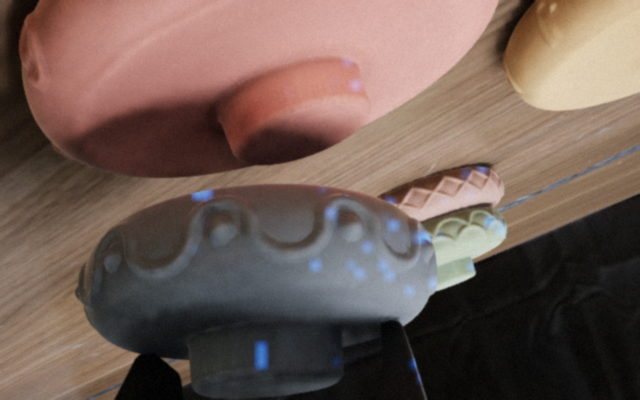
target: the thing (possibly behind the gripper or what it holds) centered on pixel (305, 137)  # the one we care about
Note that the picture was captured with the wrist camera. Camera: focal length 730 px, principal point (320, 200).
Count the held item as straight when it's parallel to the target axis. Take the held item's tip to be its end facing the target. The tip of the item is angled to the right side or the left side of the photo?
It is angled to the right side.

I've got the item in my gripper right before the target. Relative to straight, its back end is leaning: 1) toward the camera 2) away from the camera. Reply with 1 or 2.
1

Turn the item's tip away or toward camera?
toward

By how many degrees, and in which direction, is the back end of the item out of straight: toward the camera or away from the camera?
8°, toward the camera

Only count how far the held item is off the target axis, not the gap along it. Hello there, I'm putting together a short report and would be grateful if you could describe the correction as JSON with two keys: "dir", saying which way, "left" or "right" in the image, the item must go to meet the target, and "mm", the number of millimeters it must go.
{"dir": "right", "mm": 13.9}

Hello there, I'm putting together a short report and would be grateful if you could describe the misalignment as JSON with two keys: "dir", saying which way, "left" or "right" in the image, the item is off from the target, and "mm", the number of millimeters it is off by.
{"dir": "left", "mm": 13.9}

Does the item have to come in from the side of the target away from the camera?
Yes

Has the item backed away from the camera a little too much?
Yes

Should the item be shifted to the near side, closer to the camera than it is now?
Yes
